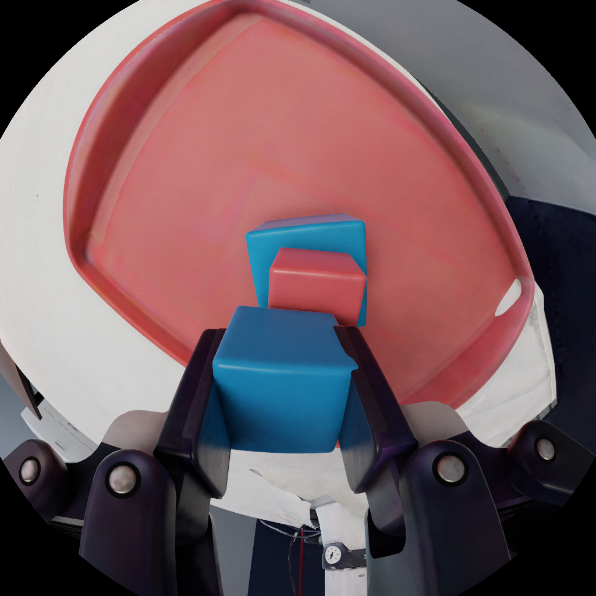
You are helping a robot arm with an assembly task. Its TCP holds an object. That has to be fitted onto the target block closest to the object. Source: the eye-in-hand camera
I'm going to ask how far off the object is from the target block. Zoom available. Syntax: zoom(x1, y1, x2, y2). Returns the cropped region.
zoom(110, 190, 420, 500)
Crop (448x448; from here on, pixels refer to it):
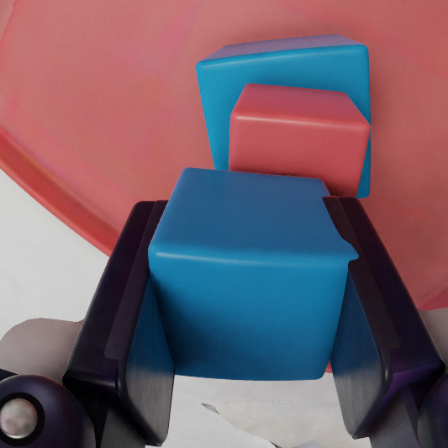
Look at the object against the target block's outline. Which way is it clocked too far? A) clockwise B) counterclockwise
A
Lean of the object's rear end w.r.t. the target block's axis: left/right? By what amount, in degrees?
right, 6°
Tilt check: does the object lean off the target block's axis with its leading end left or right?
left
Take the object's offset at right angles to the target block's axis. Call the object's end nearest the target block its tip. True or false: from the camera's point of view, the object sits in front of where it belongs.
False
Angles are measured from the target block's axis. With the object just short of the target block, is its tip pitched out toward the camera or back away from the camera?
Back away from the camera
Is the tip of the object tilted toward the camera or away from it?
away
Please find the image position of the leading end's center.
(247, 231)
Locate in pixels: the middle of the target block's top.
(295, 182)
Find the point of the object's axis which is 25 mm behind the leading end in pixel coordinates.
(249, 314)
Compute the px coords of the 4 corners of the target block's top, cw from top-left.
(229, 111), (373, 125), (347, 239), (226, 230)
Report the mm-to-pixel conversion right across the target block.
4.6
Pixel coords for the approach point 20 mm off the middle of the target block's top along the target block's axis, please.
(299, 240)
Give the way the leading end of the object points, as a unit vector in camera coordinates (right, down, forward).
[-0.07, -0.33, 0.94]
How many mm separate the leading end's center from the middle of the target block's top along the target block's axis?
5 mm
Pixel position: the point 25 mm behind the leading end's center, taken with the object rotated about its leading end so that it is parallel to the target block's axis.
(234, 322)
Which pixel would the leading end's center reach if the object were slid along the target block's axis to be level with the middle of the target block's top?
(249, 220)
